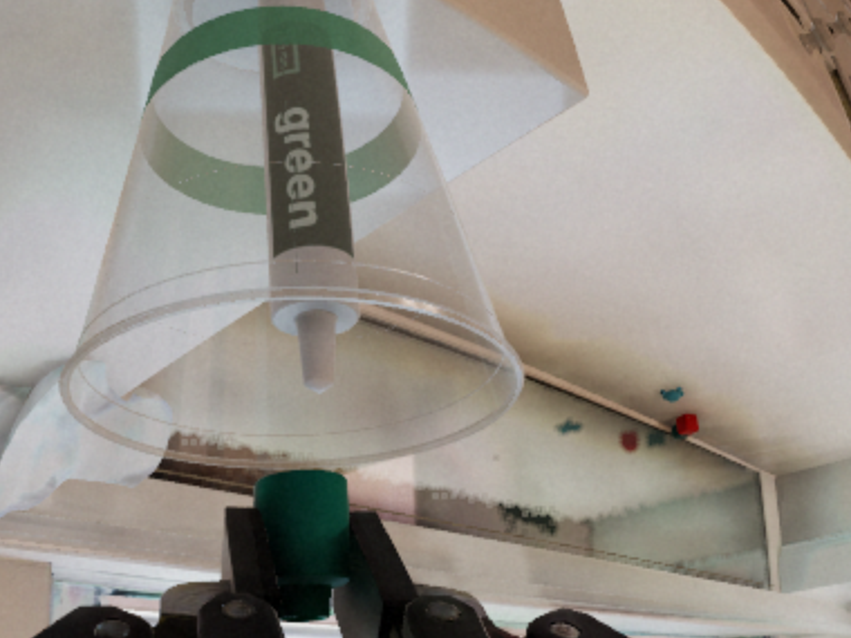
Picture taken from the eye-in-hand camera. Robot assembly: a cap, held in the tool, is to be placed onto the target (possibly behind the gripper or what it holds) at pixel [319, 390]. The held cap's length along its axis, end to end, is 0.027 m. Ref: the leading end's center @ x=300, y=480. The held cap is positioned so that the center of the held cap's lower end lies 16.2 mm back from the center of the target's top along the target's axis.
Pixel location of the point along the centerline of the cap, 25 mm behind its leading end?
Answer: x=302, y=607
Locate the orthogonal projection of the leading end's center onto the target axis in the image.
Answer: x=322, y=470
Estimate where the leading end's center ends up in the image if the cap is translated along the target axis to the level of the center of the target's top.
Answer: x=298, y=403
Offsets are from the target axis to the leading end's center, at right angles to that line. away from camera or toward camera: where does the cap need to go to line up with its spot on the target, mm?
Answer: toward camera, 6.5 mm
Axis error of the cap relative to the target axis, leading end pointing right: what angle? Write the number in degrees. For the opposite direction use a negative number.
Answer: 0
